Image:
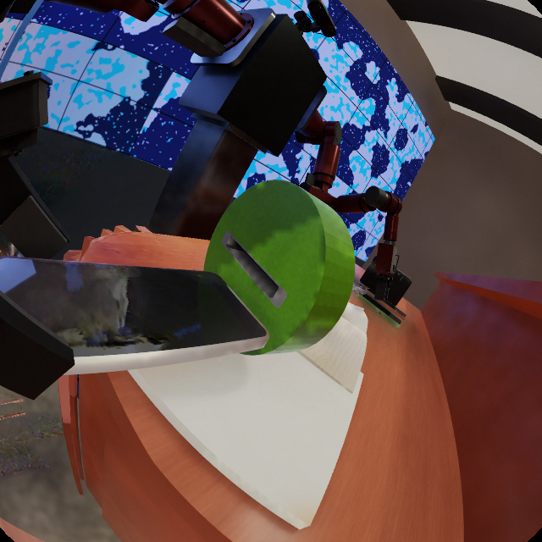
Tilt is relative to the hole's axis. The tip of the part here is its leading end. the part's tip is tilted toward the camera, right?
no
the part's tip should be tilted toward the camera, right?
yes
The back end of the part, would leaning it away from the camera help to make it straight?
Yes
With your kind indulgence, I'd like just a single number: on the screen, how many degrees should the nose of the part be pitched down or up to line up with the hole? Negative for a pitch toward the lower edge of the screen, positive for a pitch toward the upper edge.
-6°
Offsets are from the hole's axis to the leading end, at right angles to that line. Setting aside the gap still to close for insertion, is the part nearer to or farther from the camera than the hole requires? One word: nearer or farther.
nearer
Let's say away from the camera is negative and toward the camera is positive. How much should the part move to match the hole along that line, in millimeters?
-10.1 mm
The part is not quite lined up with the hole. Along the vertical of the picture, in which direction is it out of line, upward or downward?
Downward
